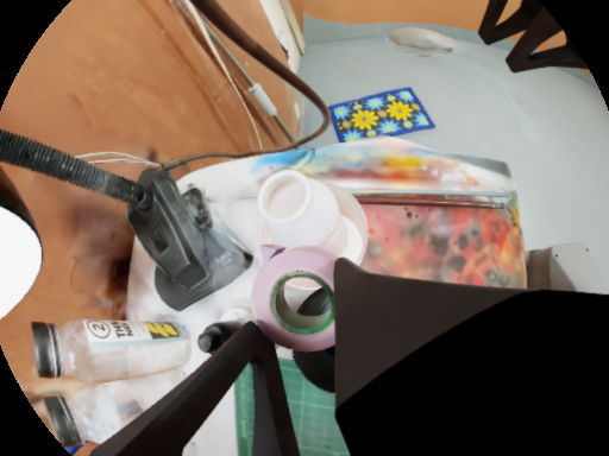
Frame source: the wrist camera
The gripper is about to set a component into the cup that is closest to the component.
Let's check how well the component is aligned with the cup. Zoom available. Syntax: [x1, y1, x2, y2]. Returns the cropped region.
[220, 150, 520, 450]
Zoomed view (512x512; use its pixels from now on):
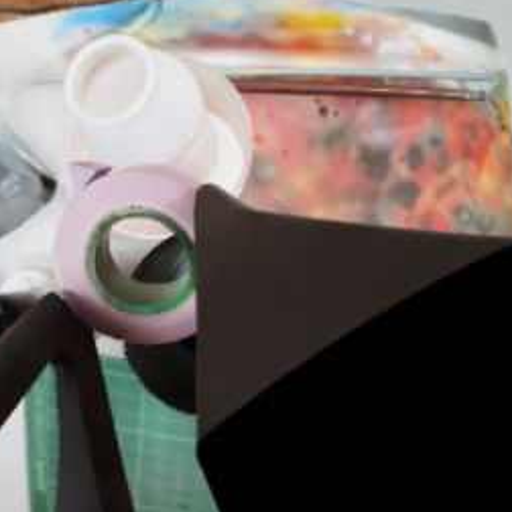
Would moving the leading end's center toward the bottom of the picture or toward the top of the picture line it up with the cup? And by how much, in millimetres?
26.3 mm down
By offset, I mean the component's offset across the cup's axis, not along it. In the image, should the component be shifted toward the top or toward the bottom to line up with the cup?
Toward the bottom
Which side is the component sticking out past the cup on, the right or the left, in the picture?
left
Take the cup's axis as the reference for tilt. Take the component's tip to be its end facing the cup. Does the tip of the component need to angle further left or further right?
Further right
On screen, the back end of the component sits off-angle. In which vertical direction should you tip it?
Up
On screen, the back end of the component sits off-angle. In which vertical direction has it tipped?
Down
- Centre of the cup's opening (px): x=221, y=327
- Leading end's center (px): x=152, y=243
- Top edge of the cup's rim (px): x=220, y=224
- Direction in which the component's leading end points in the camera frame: [0.22, 0.03, 0.98]
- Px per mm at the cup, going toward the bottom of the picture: 3.1
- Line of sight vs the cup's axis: 14°
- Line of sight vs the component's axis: 19°
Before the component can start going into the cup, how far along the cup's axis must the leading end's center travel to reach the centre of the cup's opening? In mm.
Hard to tell when looking along the axis: roughly 13 to 26 mm. A side view would help.
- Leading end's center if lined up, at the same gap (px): x=215, y=341
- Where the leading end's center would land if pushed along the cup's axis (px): x=168, y=243
